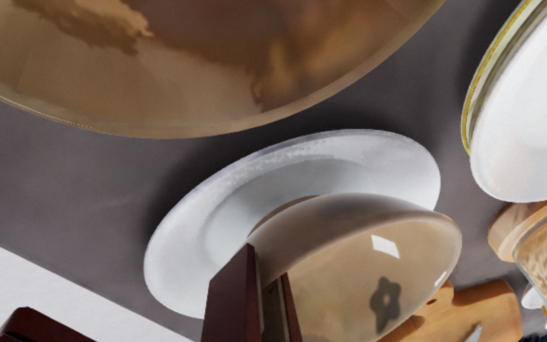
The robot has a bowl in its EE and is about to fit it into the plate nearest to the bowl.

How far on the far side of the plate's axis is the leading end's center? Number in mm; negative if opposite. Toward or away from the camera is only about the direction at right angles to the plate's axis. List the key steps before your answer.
Leading end at (294, 234), plate at (299, 245)
Gap along the axis ≈ 6.0 mm
Pushed straight in, it lands at (290, 224)
Its miss has a component of 22.1 px to the near side
Scale that way ≈ 0.9 px/mm
Offset = 22.1 / 0.9 = 24.6 mm
Answer: -24.6

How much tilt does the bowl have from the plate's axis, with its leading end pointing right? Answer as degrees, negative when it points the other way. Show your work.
Leading end at (294, 234)
30 mm back along its center line: (320, 280)
If it were straight, that would be at (314, 284)
The difference has a component of 6.6 px right
At about 2.05 px/mm, that's 6.6 / 2.05 = 3.2 mm
Its back end leans asin(3.2 / 30) = 6° that way, so its leading end points left
Answer: -6

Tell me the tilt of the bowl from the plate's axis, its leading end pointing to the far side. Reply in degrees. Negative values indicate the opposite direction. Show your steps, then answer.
Leading end at (294, 234)
30 mm back along its center line: (320, 280)
If it were straight, that would be at (314, 284)
The difference has a component of 0.3 px to the near side
At about 0.86 px/mm, that's 0.3 / 0.86 = 0.3 mm
Its back end leans asin(0.3 / 30) = 1° that way, so its leading end points to the far side
Answer: +1

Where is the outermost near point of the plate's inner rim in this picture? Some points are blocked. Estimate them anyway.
(263, 156)

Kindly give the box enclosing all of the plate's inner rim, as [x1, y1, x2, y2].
[150, 136, 435, 318]

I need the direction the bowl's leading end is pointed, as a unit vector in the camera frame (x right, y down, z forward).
[-0.38, -0.65, 0.66]

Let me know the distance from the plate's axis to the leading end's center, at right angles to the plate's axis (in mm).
24.5 mm
